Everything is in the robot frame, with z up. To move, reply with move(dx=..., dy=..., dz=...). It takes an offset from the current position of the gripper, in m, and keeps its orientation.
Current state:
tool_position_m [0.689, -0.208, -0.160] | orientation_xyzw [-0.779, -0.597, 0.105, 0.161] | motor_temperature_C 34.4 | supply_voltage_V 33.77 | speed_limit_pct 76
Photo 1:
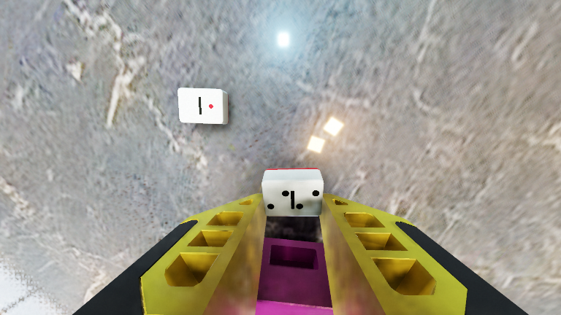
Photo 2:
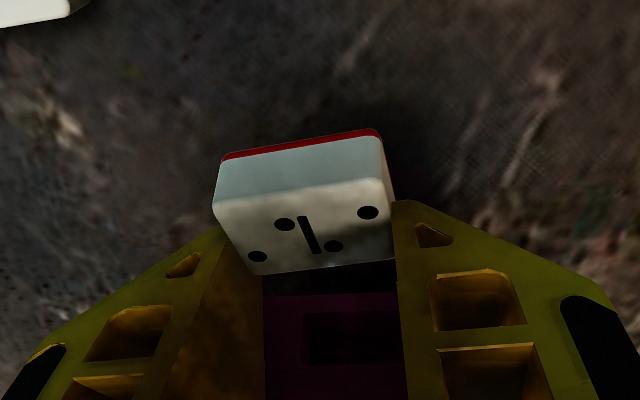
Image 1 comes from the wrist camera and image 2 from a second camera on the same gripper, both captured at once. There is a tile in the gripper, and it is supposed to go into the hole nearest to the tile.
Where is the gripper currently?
[0.689, -0.208, -0.160]
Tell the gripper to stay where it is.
move(dx=0.000, dy=0.000, dz=0.000)
